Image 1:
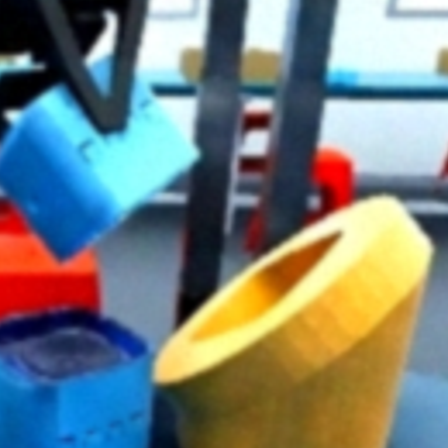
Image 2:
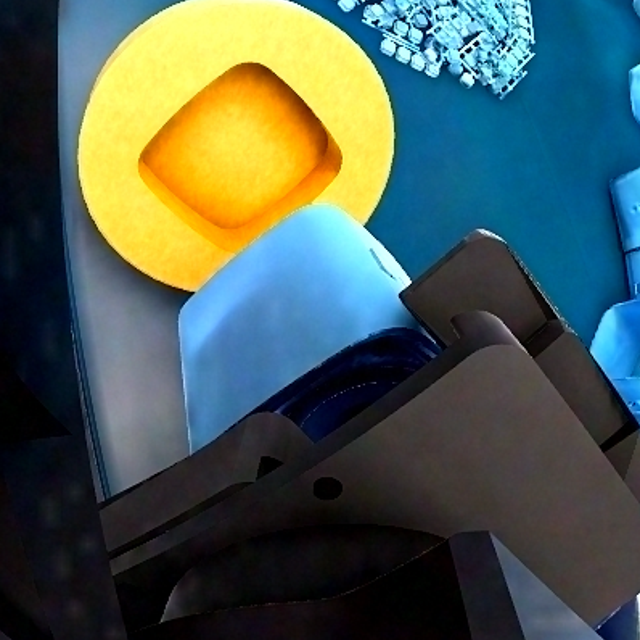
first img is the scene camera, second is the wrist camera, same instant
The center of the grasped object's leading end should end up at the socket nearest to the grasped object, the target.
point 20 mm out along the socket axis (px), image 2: (251, 184)
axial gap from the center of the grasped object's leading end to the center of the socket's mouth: 73 mm
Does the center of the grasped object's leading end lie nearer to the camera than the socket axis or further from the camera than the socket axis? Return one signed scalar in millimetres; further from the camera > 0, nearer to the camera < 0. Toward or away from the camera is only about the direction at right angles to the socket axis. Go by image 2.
28
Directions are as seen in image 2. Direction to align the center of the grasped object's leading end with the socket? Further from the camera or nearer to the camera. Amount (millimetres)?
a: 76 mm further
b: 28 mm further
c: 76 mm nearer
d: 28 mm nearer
d
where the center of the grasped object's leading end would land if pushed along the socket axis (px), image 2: (262, 213)
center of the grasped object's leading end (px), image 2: (303, 313)
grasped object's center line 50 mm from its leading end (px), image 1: (67, 135)
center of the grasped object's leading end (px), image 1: (128, 214)
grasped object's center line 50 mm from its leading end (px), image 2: (343, 415)
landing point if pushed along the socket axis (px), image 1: (220, 324)
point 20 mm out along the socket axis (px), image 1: (236, 259)
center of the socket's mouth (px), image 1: (261, 289)
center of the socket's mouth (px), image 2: (243, 164)
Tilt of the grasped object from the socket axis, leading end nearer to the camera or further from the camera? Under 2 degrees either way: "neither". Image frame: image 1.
neither
